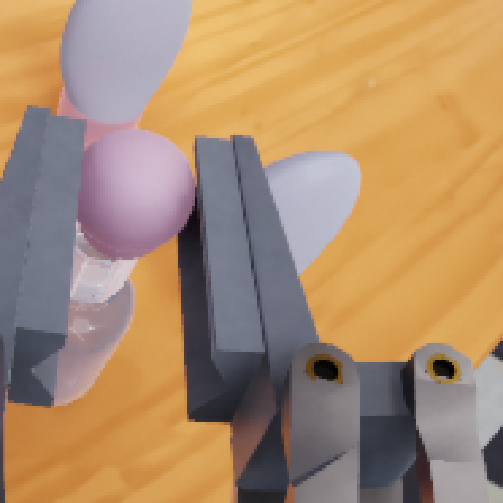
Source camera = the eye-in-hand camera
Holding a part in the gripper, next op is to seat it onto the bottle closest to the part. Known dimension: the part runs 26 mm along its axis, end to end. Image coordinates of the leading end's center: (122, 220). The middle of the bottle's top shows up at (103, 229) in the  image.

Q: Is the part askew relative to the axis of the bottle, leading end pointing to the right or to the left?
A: right
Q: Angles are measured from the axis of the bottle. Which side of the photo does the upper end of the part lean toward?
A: The left.
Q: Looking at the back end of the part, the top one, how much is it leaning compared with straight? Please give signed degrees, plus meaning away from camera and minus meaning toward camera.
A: -2°
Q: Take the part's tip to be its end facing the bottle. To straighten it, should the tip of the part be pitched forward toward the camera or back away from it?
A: The tip should be pitched forward toward the camera.
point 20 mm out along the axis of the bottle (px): (123, 182)
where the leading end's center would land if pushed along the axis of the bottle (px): (119, 228)
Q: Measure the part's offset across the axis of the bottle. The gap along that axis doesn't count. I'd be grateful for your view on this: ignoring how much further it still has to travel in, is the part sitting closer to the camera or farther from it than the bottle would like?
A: farther
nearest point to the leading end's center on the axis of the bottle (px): (107, 221)
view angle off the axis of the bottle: 31°
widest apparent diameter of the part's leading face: 89 px
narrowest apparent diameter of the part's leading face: 76 px
